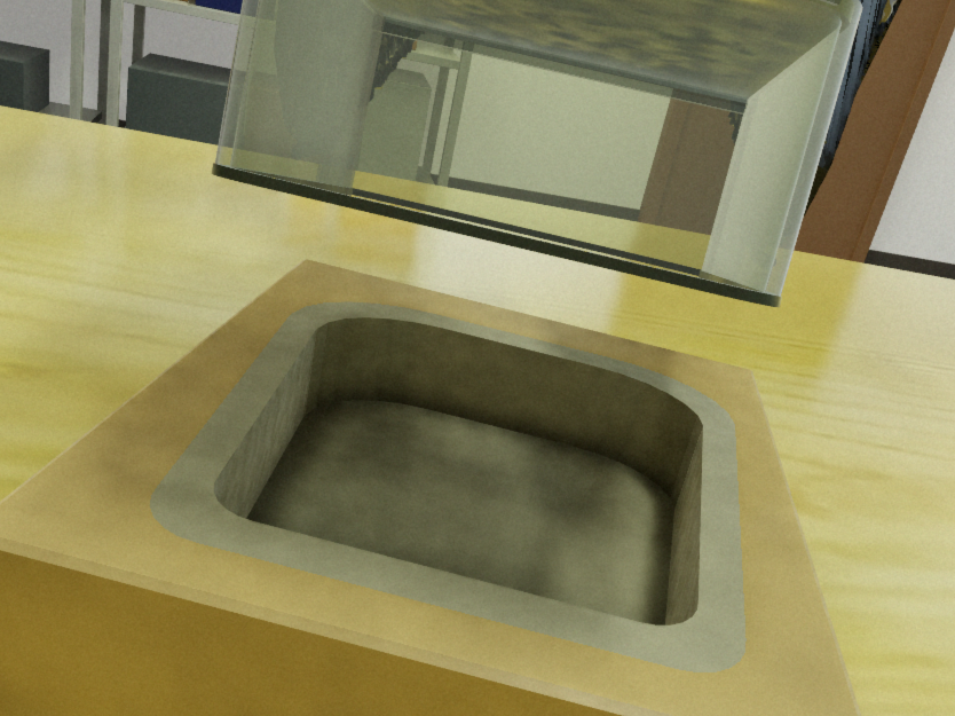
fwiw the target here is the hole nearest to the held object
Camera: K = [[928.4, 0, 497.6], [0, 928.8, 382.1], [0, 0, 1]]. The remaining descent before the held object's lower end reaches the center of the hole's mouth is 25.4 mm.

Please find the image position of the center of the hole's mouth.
(490, 431)

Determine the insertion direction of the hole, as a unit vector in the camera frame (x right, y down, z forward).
[-0.21, 0.89, 0.40]

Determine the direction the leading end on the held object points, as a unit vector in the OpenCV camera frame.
[-0.22, 0.96, 0.18]

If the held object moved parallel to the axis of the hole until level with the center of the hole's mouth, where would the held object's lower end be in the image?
(467, 439)

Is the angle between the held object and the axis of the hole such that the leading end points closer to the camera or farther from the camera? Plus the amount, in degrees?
closer, 13°

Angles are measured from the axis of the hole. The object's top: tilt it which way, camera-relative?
Toward the camera.

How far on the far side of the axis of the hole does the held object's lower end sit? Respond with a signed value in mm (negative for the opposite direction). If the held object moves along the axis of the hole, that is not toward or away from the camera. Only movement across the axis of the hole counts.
-3.4

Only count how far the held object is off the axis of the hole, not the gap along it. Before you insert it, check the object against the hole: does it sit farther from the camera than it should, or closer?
Closer

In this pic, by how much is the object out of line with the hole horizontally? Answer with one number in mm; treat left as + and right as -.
+2.5 mm
